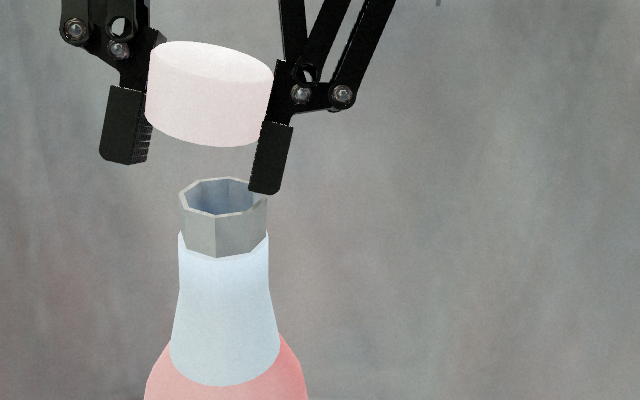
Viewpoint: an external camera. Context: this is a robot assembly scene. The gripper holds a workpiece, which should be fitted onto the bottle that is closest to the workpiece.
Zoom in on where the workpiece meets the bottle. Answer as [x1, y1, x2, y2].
[40, 10, 320, 290]
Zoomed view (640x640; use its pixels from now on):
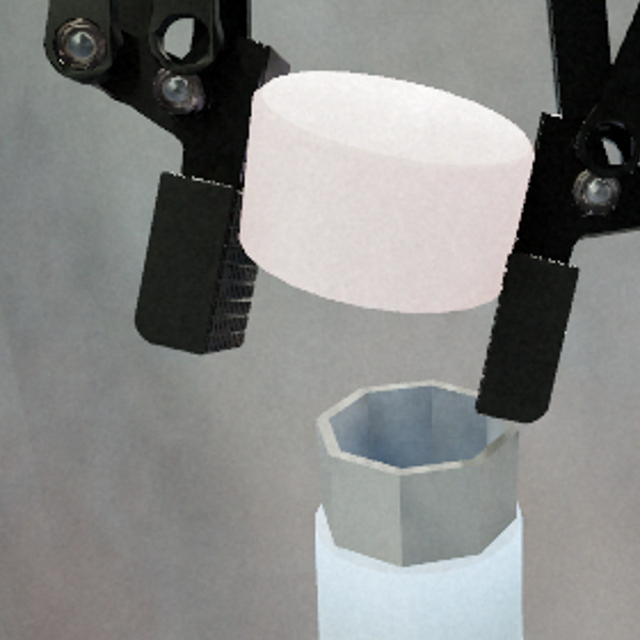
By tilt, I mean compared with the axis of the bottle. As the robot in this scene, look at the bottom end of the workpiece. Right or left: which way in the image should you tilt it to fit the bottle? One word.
right
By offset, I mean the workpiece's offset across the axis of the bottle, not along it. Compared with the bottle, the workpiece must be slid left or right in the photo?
Right
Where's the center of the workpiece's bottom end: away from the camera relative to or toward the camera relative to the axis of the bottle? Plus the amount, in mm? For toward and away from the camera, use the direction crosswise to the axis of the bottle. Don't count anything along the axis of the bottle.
0 mm
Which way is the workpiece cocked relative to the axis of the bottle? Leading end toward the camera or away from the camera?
Away
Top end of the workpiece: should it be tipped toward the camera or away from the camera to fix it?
away
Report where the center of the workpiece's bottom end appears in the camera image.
(377, 252)
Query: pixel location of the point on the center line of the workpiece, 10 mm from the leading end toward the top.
(390, 168)
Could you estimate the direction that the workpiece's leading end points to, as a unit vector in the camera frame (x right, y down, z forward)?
[-0.24, 0.85, 0.47]
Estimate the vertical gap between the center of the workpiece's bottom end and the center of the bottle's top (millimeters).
22
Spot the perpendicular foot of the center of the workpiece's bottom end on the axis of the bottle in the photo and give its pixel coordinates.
(414, 252)
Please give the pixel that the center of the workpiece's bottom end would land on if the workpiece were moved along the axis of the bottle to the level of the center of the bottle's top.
(384, 425)
